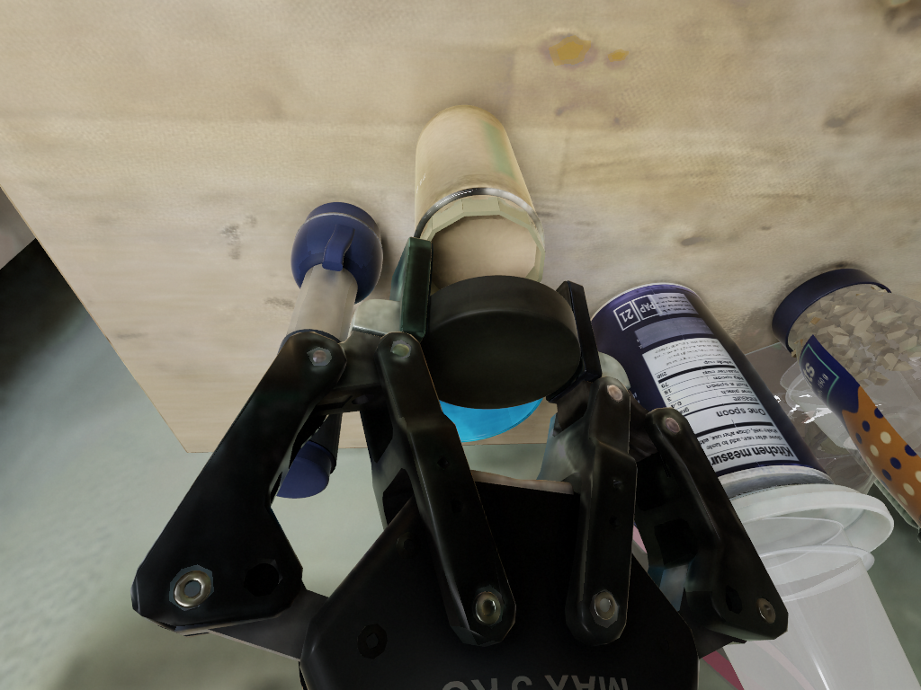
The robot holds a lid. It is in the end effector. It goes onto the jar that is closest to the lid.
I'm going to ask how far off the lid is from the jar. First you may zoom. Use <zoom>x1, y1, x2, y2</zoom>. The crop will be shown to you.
<zoom>290, 120, 630, 460</zoom>
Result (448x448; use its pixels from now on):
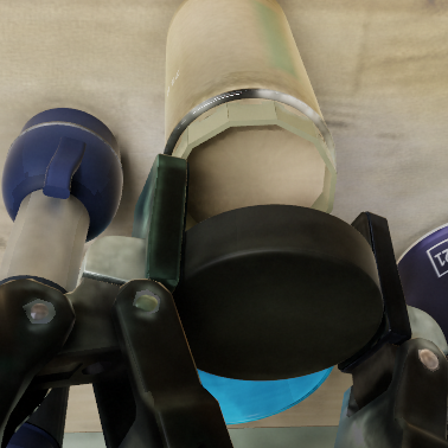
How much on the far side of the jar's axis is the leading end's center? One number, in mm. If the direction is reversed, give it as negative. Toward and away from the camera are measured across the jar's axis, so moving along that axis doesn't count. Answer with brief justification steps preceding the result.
Leading end at [266, 280], jar at [252, 195]
Gap along the axis ≈ 27.2 mm
Pushed straight on, it lands at [256, 211]
Its miss has a component of 15.8 px to the far side
Scale that way ≈ 3.11 px/mm
Offset = 15.8 / 3.11 = 5.1 mm
Final answer: 5.1
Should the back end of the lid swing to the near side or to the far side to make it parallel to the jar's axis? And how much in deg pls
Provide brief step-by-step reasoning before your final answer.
Leading end at [266, 280]
10 mm back along its center line: [268, 315]
If it were straight, that would be at [270, 310]
The difference has a component of 4.1 px to the far side
At about 3.11 px/mm, that's 4.1 / 3.11 = 1.3 mm
Its back end leans asin(1.3 / 10) = 7° that way, so its leading end points to the near side
Final answer: near side, 7°
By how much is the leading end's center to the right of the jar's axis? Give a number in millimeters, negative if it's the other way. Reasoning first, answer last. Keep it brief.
Leading end at [266, 280], jar at [252, 195]
Gap along the axis ≈ 27.2 mm
Pushed straight on, it lands at [256, 211]
Its miss has a component of 2.1 px right
Scale that way ≈ 3.81 px/mm
Offset = 2.1 / 3.81 = 0.6 mm
Final answer: 0.6
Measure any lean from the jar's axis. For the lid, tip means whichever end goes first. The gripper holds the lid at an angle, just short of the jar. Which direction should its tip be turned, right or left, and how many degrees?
Left, 3 degrees
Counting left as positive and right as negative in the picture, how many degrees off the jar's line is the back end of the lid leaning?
3°
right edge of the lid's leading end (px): [375, 269]
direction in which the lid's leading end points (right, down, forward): [-0.01, -0.79, 0.62]
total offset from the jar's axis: 5.1 mm
